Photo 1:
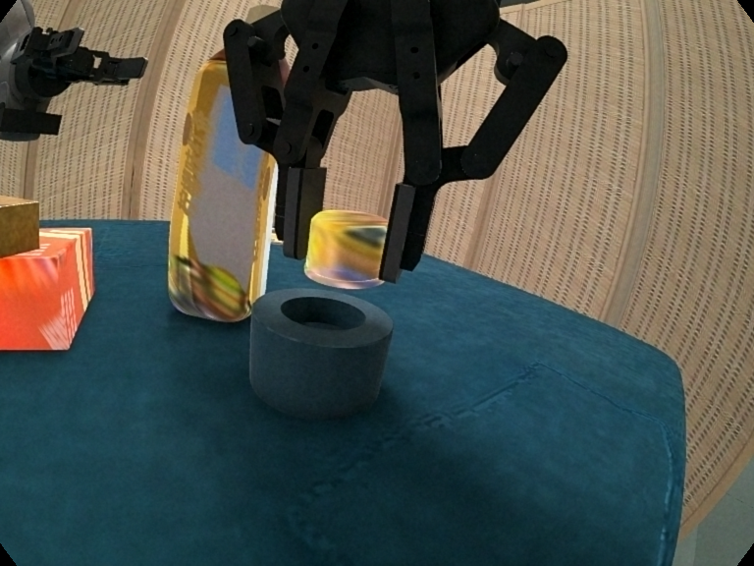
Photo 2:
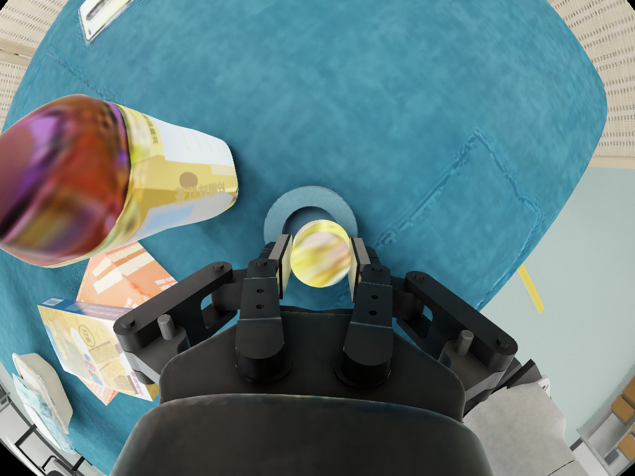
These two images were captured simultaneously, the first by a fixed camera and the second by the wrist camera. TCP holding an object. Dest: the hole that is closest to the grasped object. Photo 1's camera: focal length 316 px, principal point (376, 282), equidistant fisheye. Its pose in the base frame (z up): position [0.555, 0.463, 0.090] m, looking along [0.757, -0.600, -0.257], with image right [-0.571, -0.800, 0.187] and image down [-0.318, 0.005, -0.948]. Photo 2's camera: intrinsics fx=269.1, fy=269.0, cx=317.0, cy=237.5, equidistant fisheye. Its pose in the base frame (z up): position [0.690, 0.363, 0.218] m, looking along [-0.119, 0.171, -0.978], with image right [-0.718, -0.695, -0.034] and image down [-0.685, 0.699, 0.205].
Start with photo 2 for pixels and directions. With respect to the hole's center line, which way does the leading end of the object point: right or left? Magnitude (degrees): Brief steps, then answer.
Leading end at (321, 246)
20 mm back along its center line: (320, 260)
If it were straight, that would be at (320, 255)
The difference has a component of 0.3 px left
At about 1.85 px/mm, that's 0.3 / 1.85 = 0.2 mm
Its rear end leans asin(0.2 / 20) = 1° that way, so its leading end points right
Answer: 1° right
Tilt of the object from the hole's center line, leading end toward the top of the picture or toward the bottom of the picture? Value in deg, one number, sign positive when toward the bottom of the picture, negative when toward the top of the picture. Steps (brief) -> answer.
Leading end at (321, 246)
20 mm back along its center line: (320, 260)
If it were straight, that would be at (320, 255)
The difference has a component of 5.5 px toward the bottom of the picture
At about 1.77 px/mm, that's 5.5 / 1.77 = 3.1 mm
Its rear end leans asin(3.1 / 20) = 9° that way, so its leading end points toward the top of the picture
Answer: -9
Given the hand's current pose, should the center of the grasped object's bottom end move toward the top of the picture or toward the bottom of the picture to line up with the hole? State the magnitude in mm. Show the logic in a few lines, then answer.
Leading end at (321, 246), hole at (310, 234)
Gap along the axis ≈ 21.4 mm
Pushed straight in, it lands at (321, 239)
Its miss has a component of 4.5 px toward the bottom of the picture
Scale that way ≈ 1.42 px/mm
Offset = 4.5 / 1.42 = 3.2 mm
Answer: 3.2 mm up
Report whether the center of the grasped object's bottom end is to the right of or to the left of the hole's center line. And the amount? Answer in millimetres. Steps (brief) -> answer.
Leading end at (321, 246), hole at (310, 234)
Gap along the axis ≈ 21.4 mm
Pushed straight in, it lands at (321, 239)
Its miss has a component of 11.6 px right
Scale that way ≈ 1.45 px/mm
Offset = 11.6 / 1.45 = 8.0 mm
Answer: 8.0 mm right
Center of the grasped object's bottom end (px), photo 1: (345, 272)
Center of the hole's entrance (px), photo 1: (323, 311)
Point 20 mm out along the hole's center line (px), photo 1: (329, 269)
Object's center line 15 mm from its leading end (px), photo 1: (349, 238)
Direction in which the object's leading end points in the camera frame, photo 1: [-0.15, 0.90, 0.40]
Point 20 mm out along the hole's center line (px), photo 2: (308, 240)
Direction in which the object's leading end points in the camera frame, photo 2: [0.04, -0.36, 0.93]
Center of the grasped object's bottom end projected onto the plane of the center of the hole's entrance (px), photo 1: (338, 318)
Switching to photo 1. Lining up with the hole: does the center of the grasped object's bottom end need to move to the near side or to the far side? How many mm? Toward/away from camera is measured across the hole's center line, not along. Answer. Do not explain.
5.1 mm to the far side
